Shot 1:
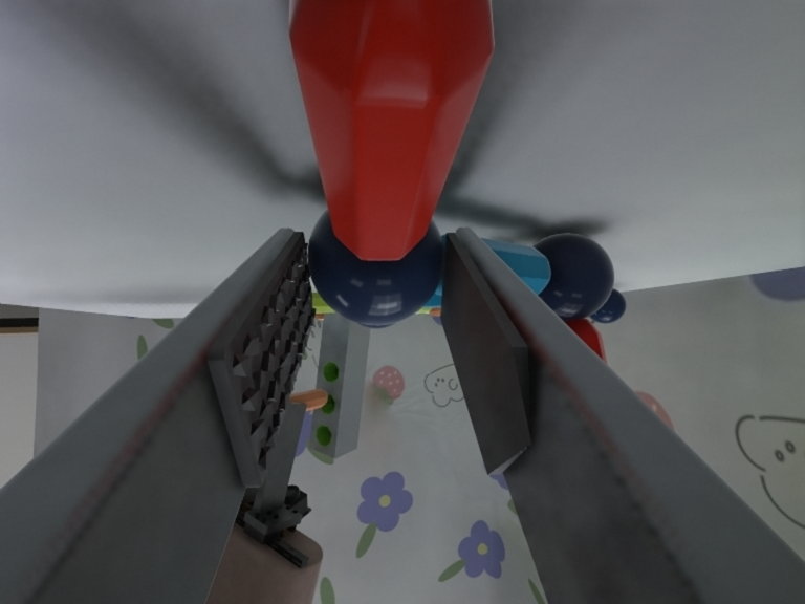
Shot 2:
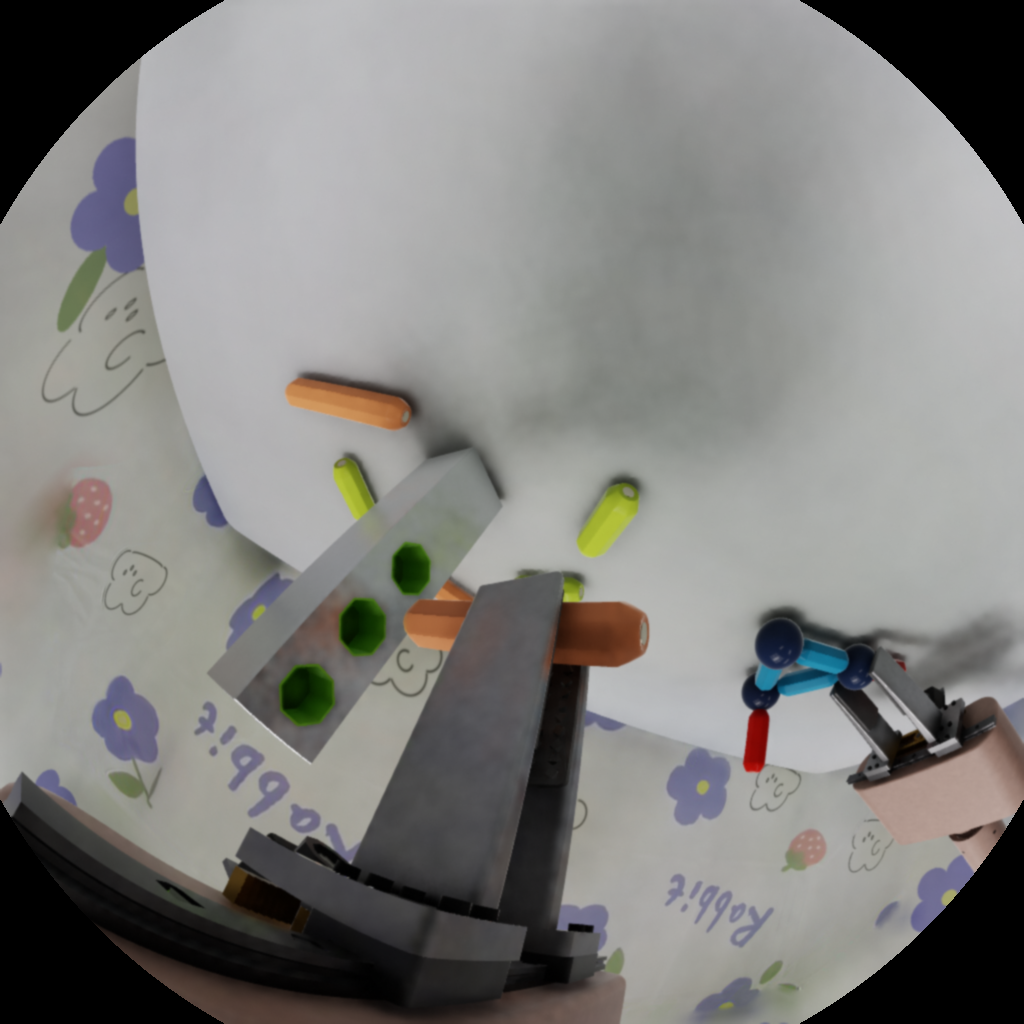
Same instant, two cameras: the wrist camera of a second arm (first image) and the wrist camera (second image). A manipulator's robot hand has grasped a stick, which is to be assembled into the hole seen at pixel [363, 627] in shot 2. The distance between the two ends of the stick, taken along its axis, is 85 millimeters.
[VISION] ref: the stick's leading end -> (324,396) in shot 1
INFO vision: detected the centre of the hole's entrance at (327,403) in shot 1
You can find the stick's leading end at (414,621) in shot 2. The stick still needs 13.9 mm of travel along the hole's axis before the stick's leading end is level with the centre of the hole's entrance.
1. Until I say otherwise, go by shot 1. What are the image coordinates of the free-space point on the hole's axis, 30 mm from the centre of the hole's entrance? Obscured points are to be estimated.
(306,409)
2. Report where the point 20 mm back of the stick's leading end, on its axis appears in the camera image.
(309,400)
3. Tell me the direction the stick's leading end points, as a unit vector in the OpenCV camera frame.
[0.52, 0.06, 0.85]
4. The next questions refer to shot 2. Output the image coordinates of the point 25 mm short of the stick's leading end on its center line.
(465,626)
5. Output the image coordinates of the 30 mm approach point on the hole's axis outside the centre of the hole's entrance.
(417,635)
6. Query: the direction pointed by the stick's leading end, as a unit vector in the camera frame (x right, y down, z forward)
[-0.83, 0.11, 0.55]
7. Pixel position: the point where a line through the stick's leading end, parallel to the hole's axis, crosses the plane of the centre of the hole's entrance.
(390,618)
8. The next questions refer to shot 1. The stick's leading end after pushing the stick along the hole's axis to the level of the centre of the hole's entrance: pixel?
(333,394)
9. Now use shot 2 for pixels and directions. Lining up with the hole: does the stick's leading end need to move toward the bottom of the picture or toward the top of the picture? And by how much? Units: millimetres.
5 mm down
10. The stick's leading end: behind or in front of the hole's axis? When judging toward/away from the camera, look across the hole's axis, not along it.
behind
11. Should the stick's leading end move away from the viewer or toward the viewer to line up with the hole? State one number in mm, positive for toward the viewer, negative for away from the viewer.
+13
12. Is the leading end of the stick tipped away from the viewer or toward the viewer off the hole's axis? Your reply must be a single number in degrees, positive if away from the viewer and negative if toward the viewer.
0
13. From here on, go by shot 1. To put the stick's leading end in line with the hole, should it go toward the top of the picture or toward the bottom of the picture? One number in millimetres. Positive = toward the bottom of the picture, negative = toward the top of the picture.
+8
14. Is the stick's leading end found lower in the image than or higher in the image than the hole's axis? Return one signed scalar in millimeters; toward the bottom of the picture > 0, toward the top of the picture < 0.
-8
